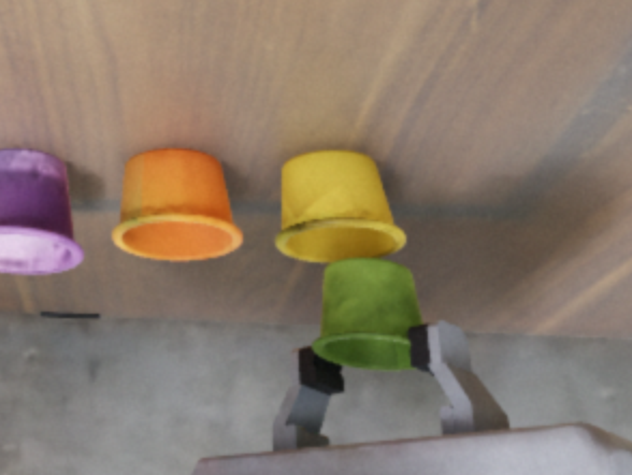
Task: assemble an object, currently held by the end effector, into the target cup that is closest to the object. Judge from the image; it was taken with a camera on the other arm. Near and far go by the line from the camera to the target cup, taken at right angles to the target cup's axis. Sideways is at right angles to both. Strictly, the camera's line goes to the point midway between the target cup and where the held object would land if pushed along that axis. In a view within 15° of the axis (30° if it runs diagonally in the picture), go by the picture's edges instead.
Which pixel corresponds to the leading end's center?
[367, 271]
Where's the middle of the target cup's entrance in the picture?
[339, 244]
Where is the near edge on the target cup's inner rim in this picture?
[336, 226]
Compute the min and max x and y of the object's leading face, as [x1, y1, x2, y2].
[324, 256, 411, 285]
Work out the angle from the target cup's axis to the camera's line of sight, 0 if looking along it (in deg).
71
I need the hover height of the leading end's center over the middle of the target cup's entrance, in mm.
9
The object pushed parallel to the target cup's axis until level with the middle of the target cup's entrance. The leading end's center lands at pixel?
[364, 251]
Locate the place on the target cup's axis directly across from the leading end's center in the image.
[342, 264]
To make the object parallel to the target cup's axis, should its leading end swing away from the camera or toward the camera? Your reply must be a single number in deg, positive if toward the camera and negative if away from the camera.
+3
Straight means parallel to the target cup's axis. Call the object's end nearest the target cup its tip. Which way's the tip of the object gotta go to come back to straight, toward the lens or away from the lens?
Toward
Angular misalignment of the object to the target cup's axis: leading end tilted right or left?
right
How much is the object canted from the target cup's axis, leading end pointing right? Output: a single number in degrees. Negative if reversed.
+4
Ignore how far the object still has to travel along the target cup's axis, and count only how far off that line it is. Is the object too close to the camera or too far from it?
Too far
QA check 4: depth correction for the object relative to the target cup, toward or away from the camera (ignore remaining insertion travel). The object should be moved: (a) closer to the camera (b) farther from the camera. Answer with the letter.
a
